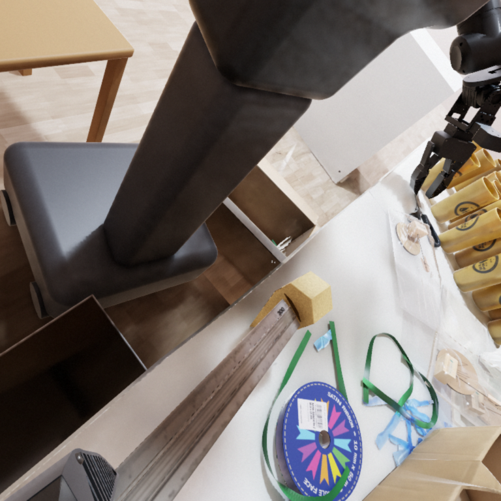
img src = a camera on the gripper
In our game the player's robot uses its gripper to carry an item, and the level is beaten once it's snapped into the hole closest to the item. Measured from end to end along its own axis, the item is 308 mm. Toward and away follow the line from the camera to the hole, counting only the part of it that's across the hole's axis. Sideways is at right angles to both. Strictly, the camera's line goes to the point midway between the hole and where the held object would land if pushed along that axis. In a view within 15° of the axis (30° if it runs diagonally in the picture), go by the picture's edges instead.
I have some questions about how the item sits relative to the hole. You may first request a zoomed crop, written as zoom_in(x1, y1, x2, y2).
zoom_in(170, 230, 330, 390)
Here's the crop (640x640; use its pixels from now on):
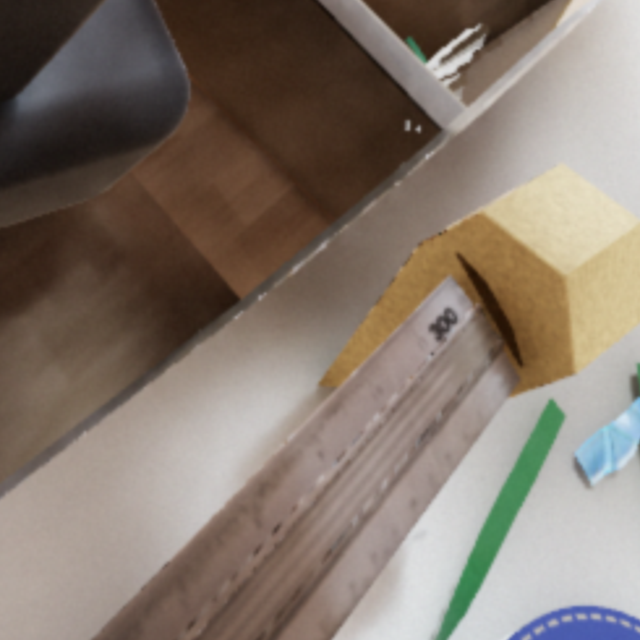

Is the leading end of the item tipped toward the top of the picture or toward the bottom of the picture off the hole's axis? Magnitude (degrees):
Up, 8°

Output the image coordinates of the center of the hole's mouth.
(493, 307)

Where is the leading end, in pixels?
(487, 326)

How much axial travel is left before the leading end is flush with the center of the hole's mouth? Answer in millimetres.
5 mm

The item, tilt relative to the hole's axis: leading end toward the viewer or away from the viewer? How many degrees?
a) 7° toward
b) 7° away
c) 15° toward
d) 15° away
d

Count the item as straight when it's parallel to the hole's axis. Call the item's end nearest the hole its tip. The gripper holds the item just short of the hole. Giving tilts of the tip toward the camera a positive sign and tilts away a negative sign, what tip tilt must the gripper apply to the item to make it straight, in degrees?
+15°
